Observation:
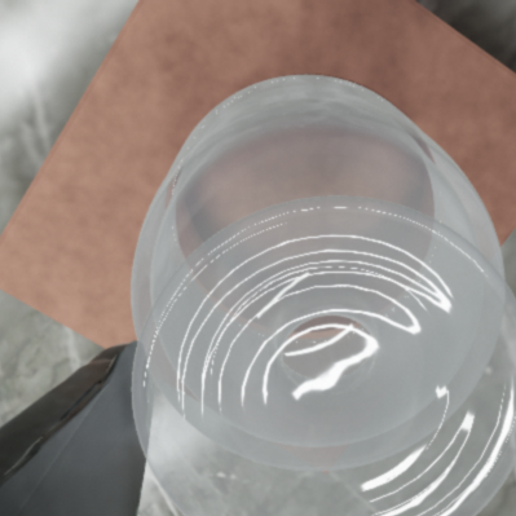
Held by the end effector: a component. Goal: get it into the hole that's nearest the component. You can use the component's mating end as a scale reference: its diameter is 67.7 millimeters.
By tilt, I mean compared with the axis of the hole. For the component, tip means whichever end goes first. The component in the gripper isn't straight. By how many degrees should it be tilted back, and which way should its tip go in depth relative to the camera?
4°, tip toward the camera
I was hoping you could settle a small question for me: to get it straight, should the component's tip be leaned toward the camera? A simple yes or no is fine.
Yes
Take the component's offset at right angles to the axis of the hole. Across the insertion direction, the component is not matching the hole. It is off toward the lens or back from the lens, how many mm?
Toward the lens, 5 mm.
